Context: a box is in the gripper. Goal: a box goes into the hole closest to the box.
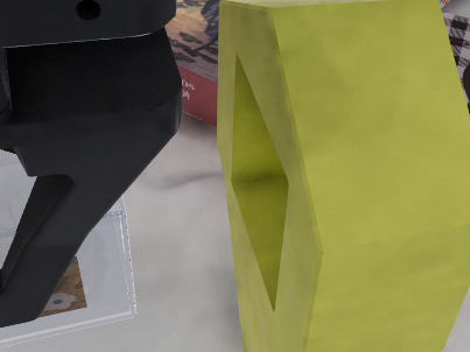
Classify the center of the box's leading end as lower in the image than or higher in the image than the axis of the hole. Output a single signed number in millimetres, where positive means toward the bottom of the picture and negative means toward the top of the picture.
-2.7
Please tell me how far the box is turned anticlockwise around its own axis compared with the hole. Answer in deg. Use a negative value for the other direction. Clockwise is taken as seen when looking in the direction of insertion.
-7.0
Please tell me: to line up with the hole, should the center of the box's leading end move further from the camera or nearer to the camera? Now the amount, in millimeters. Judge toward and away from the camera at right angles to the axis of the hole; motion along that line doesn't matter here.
6.6 mm nearer
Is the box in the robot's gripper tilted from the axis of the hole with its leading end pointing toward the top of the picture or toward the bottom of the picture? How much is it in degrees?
1.0° up
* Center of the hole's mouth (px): (255, 182)
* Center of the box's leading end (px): (116, 191)
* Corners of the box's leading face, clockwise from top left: (94, 57), (126, 212), (137, 317), (109, 176)
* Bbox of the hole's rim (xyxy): [231, 49, 289, 314]
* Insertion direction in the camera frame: [0.92, -0.14, 0.36]
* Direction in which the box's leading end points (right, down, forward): [0.92, -0.16, 0.37]
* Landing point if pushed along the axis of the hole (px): (247, 172)
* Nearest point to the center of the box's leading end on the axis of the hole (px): (119, 203)
